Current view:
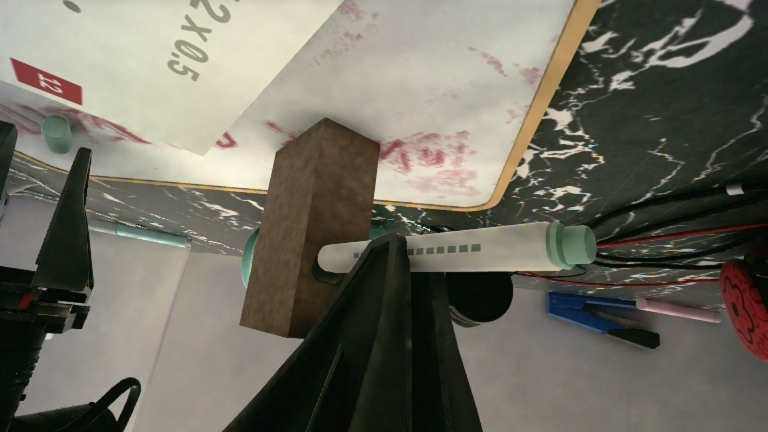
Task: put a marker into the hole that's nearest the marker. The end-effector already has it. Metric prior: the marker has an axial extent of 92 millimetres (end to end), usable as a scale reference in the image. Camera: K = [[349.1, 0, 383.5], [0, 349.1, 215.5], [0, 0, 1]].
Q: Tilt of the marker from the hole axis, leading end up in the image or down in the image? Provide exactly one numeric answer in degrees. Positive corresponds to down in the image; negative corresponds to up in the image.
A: -1.6
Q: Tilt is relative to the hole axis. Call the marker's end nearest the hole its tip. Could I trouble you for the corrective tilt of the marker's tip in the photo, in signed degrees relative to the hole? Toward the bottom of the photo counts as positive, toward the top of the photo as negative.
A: +1.6°
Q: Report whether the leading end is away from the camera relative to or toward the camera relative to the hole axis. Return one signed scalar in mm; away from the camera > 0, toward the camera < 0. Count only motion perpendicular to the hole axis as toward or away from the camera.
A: -3
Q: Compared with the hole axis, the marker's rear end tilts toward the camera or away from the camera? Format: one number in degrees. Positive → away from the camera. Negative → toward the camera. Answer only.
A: 4.0
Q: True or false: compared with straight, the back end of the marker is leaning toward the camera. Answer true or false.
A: false
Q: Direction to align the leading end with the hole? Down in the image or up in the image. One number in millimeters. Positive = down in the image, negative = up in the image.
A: 4
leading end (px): (330, 259)
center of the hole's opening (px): (329, 268)
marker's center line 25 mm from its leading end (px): (373, 256)
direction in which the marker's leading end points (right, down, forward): [-0.69, 0.12, 0.71]
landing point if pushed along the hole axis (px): (323, 259)
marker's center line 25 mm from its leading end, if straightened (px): (369, 254)
